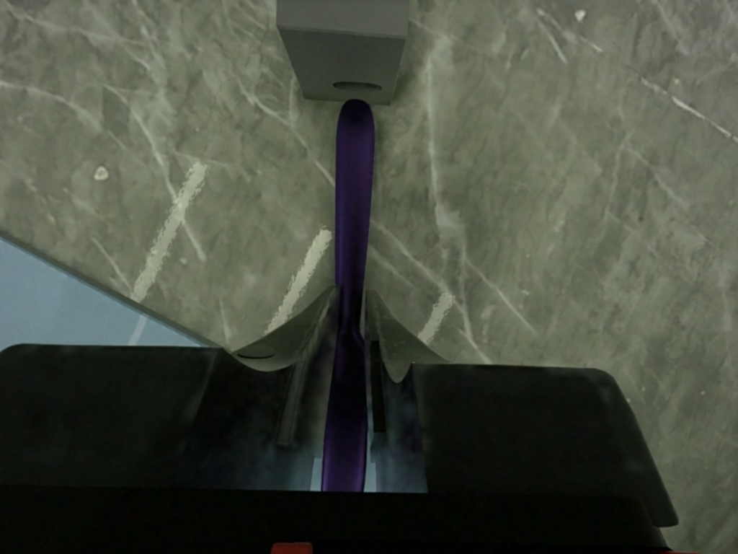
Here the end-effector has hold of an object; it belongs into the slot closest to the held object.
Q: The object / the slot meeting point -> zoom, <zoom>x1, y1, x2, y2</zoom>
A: <zoom>240, 10, 480, 250</zoom>
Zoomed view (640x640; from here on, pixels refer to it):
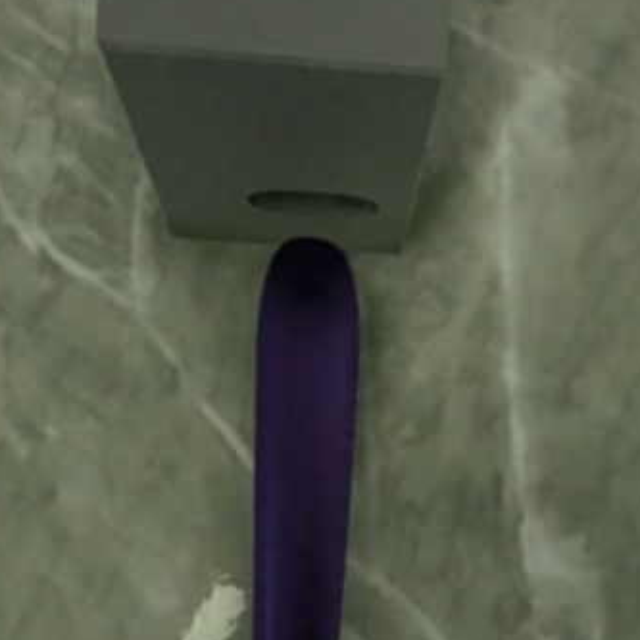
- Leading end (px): (310, 239)
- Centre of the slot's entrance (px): (313, 204)
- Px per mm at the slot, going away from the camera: 2.6
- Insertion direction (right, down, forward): [0.06, -0.99, -0.11]
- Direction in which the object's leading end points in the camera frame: [0.04, -1.00, 0.03]
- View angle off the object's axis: 61°
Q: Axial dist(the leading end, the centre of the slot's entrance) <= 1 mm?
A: No
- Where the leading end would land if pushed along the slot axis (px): (313, 192)
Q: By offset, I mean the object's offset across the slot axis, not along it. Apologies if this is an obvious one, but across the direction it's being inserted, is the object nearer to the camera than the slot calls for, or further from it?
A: nearer
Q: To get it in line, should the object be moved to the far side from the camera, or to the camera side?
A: To the far side from the camera, 4.5 mm.
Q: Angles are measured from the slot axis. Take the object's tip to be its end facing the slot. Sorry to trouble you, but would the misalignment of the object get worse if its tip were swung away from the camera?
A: Yes
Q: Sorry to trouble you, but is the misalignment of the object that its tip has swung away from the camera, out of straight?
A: Yes
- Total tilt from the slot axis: 8°
